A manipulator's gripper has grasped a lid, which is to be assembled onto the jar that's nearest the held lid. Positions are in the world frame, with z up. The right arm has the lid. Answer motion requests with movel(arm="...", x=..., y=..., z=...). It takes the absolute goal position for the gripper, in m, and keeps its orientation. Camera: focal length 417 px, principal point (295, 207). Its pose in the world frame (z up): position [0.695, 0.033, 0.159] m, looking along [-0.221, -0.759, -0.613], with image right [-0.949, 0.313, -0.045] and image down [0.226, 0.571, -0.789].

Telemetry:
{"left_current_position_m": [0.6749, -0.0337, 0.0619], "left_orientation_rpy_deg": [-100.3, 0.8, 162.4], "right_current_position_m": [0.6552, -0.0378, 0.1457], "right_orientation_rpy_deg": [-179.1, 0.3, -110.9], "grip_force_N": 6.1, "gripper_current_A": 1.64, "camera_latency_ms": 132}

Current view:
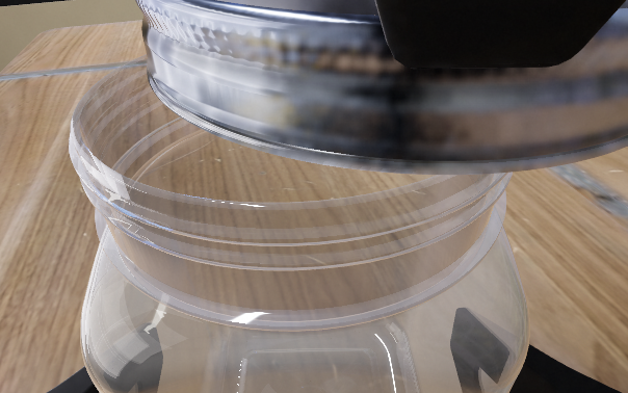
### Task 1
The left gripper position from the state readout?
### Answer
[0.6749, -0.0337, 0.0619]
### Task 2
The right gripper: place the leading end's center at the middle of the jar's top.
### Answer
movel(arm="right", x=0.6730, y=-0.0406, z=0.1421)
